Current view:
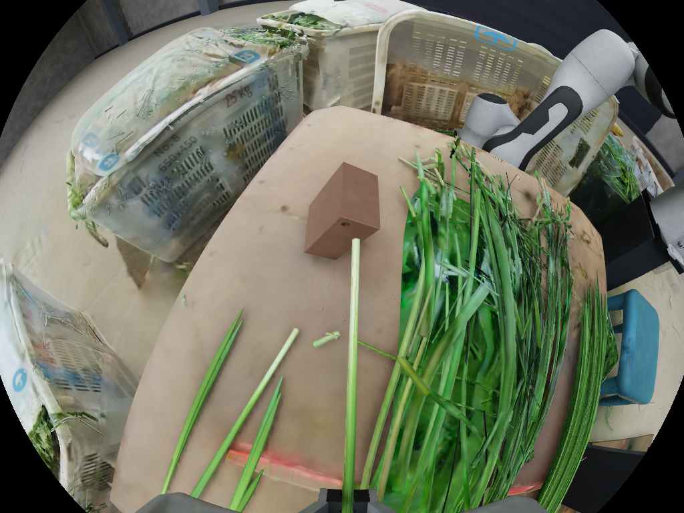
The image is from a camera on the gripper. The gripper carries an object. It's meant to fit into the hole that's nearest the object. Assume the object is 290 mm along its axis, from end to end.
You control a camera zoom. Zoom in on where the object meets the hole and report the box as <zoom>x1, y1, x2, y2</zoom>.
<zoom>310, 200, 410, 300</zoom>
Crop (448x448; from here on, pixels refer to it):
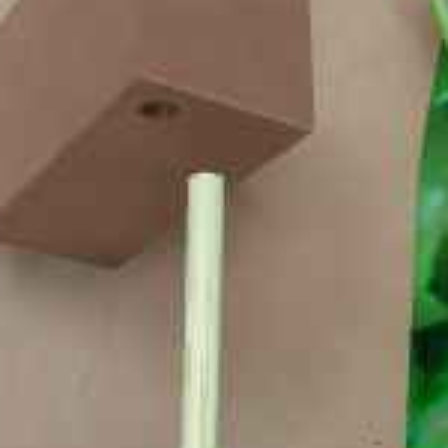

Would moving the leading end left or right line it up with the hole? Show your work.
Leading end at (206, 172), hole at (158, 110)
Gap along the axis ≈ 10.0 mm
Pushed straight in, it lands at (207, 110)
Its miss has a component of 48.3 px right
Scale that way ≈ 6.95 px/mm
Offset = 48.3 / 6.95 = 6.9 mm
Answer: Left

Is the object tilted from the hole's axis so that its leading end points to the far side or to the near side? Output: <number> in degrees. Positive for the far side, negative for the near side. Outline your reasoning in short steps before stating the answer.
Leading end at (206, 172)
30 mm back along its center line: (201, 385)
If it were straight, that would be at (202, 379)
The difference has a component of 8.2 px to the far side
At about 2.14 px/mm, that's 8.2 / 2.14 = 3.8 mm
Its tail end leans asin(3.8 / 30) = 7° that way, so its leading end points to the near side
Answer: -7

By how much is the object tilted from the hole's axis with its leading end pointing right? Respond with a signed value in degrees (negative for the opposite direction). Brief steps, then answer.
Leading end at (206, 172)
30 mm back along its center line: (201, 385)
If it were straight, that would be at (202, 379)
The difference has a component of 0.1 px right
At about 7.62 px/mm, that's 0.1 / 7.62 = 0.0 mm
Its tail end leans asin(0.0 / 30) = 0° that way
Answer: 0
